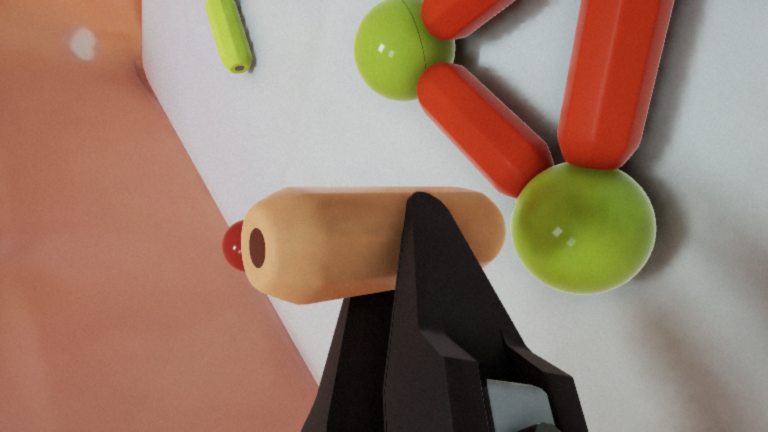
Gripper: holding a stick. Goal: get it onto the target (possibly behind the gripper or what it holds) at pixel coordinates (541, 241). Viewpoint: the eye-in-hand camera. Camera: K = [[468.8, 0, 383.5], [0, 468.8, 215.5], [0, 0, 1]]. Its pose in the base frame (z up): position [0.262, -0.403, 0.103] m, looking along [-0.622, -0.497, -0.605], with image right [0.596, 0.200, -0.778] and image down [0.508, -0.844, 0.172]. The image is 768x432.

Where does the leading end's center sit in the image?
[482, 229]
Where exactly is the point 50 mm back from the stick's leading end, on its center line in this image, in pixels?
[260, 248]
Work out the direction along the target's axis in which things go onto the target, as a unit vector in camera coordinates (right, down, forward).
[0.78, -0.17, 0.60]
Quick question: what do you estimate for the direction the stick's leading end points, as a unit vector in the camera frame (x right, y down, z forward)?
[0.79, -0.04, 0.61]
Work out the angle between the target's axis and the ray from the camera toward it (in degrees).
36°
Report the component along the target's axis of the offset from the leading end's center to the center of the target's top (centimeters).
1.85 cm
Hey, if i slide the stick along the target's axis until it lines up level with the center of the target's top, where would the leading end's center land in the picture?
[533, 214]
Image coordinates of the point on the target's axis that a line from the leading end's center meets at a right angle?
[491, 258]
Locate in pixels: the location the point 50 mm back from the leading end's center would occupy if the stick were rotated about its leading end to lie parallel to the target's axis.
[265, 292]
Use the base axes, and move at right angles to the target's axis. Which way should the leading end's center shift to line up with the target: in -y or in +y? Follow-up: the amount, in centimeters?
-y, 0.48 cm
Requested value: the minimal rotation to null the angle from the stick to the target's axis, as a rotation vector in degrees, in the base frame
[6, 4, 0]
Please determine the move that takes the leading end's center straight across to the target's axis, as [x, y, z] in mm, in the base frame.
[4.4, -4.8, 0.0]
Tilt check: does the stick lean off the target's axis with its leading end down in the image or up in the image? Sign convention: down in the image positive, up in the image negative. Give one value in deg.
8
